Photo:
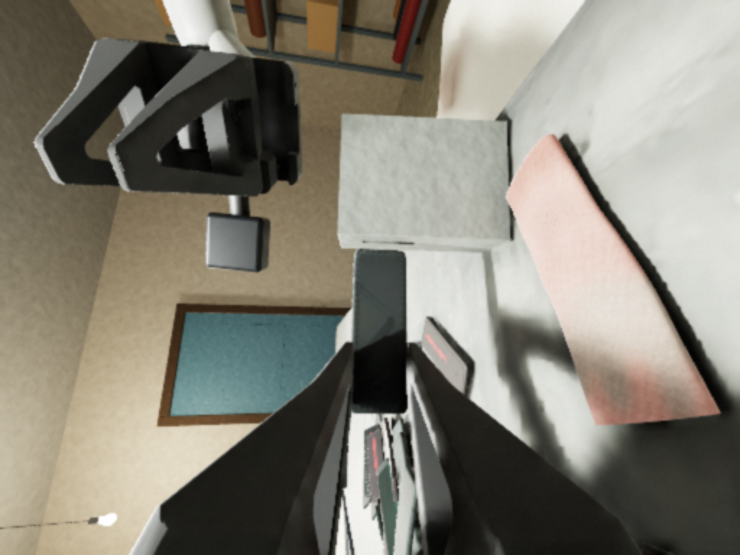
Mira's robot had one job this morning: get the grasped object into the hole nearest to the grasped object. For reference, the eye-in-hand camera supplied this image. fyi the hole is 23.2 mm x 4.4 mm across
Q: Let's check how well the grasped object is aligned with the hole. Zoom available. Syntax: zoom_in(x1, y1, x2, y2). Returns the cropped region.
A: zoom_in(250, 180, 560, 490)
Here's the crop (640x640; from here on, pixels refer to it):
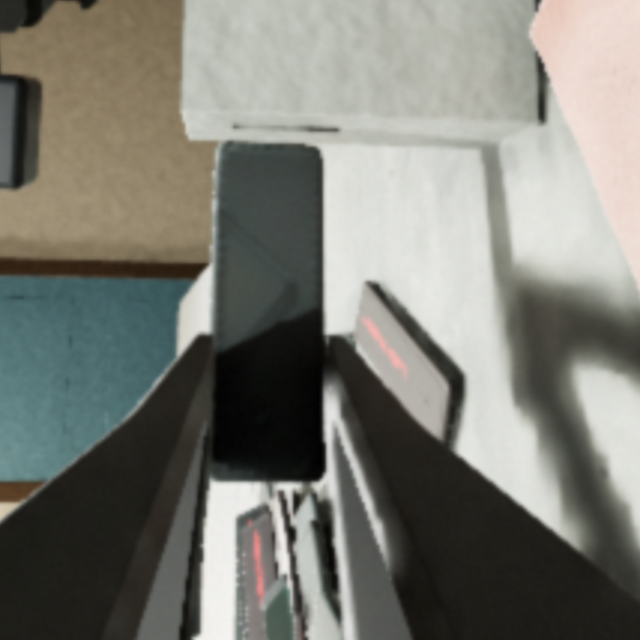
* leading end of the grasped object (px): [269, 144]
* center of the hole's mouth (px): [286, 128]
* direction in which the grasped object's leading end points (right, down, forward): [0.02, -0.96, 0.29]

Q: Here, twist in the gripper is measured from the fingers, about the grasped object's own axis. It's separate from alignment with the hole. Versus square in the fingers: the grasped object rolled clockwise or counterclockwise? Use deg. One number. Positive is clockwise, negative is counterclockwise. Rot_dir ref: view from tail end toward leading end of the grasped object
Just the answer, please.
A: 6

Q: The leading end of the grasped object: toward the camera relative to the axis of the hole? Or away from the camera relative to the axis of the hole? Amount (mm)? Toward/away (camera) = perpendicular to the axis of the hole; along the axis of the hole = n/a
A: Can't tell exactly from this view: somewhere between 8 mm toward and 5 mm away. A closer look or another angle would help.

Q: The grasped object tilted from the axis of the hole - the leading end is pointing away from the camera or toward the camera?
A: away
